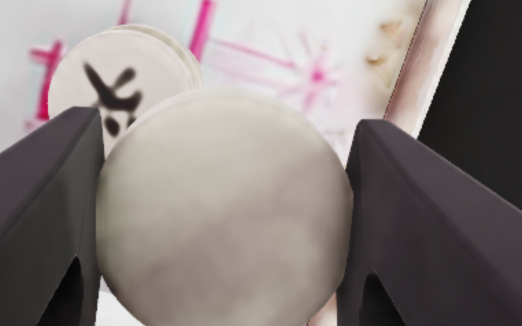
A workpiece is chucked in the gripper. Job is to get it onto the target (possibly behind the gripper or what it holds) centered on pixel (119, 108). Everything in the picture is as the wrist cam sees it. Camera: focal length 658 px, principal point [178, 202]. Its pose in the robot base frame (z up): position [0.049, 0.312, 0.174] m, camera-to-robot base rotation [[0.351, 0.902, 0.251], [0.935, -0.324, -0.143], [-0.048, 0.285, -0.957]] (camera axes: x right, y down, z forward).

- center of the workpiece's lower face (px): [220, 203]
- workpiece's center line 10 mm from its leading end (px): [221, 230]
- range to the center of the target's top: 11.9 cm
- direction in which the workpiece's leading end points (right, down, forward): [0.06, -0.27, 0.96]
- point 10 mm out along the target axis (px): [111, 117]
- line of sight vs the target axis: 11°
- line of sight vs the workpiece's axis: 16°

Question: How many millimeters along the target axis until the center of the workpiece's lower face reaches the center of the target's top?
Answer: Unclear from nearly end-on: about 41 to 54 mm. A side view would settle it.
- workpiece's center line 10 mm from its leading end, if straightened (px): [222, 232]
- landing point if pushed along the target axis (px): [217, 130]

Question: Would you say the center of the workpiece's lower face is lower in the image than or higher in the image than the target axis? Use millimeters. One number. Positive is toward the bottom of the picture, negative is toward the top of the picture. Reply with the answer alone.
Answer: +3.9

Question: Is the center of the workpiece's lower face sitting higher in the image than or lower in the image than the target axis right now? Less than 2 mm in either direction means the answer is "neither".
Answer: lower

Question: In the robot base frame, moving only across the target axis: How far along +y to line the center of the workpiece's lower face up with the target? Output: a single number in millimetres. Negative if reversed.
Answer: -14.9

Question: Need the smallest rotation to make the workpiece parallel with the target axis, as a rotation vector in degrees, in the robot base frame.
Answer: [0, 1, 0]

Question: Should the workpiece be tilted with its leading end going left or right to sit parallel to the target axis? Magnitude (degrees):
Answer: 0°

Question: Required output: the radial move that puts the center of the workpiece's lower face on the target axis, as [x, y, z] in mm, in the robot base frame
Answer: [-9.7, -14.9, 0.0]

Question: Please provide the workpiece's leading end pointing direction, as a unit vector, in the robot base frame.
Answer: [0.02, 0.00, -1.00]

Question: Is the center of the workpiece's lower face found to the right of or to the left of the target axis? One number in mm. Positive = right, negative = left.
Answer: +17.4

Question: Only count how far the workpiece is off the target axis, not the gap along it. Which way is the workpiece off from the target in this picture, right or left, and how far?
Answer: Right, 17.4 mm
